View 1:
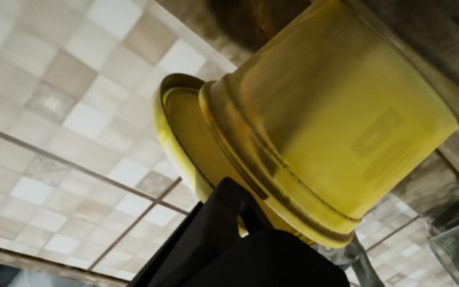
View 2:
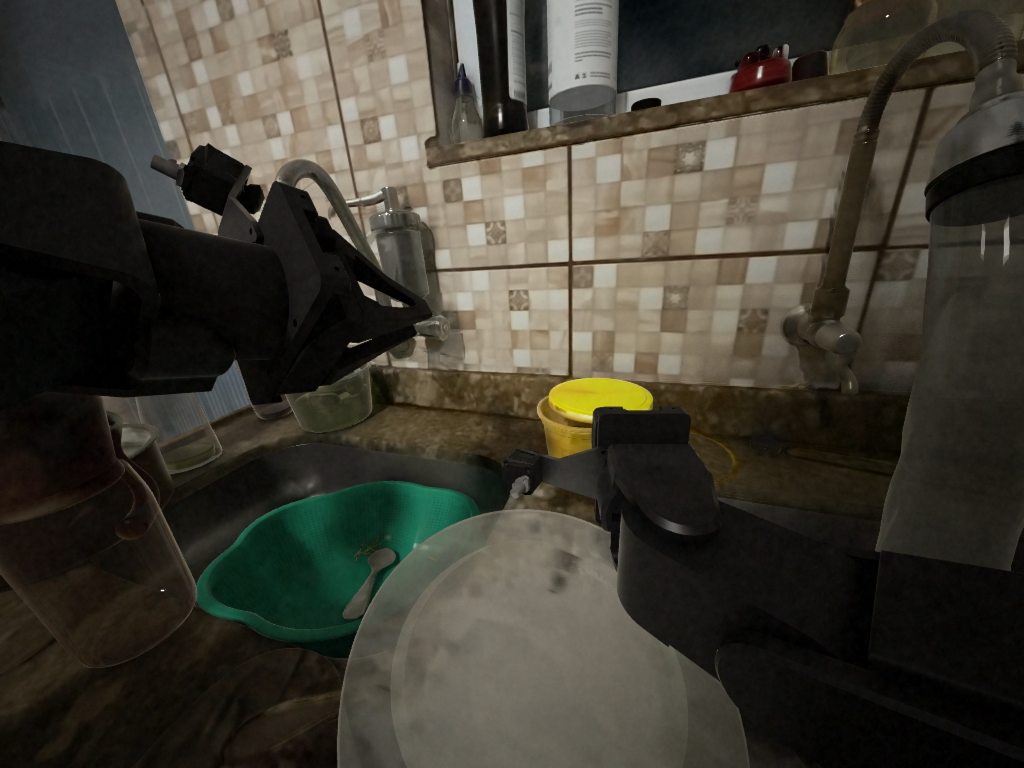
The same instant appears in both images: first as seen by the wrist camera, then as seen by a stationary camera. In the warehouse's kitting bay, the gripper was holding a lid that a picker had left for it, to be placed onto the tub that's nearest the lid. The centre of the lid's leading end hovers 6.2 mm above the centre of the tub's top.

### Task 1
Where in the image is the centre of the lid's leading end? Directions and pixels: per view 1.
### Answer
(248, 150)
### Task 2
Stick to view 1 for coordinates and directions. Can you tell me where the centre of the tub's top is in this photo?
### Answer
(276, 158)
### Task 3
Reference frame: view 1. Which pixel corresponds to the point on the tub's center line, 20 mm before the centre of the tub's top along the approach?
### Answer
(251, 180)
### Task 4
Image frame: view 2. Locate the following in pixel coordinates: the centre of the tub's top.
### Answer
(585, 406)
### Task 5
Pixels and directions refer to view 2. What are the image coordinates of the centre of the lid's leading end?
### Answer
(599, 401)
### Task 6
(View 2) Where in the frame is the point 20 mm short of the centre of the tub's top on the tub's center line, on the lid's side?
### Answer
(585, 390)
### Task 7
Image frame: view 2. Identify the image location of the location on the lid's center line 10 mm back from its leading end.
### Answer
(599, 393)
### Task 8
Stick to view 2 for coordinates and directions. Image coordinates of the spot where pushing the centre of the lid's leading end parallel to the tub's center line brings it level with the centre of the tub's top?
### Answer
(598, 406)
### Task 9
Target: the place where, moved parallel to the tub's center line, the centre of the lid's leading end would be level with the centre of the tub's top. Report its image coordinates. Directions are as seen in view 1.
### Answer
(256, 143)
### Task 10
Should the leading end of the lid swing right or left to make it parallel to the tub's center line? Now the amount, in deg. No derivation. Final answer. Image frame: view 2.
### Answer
0 deg
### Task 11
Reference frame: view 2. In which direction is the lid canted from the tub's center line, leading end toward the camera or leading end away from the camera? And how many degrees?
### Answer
toward, 1 deg
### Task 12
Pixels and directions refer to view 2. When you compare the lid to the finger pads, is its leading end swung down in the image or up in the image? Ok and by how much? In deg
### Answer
Unclear from this view: somewhere between 86 deg down and 116 deg down. A closer look or another angle would help.
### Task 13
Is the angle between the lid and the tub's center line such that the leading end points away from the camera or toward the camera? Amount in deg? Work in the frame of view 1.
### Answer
0 deg
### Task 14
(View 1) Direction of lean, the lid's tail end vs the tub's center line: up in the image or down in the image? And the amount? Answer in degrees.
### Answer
up, 1 deg
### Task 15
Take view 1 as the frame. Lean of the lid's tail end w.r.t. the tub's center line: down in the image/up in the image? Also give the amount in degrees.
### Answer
up, 1 deg
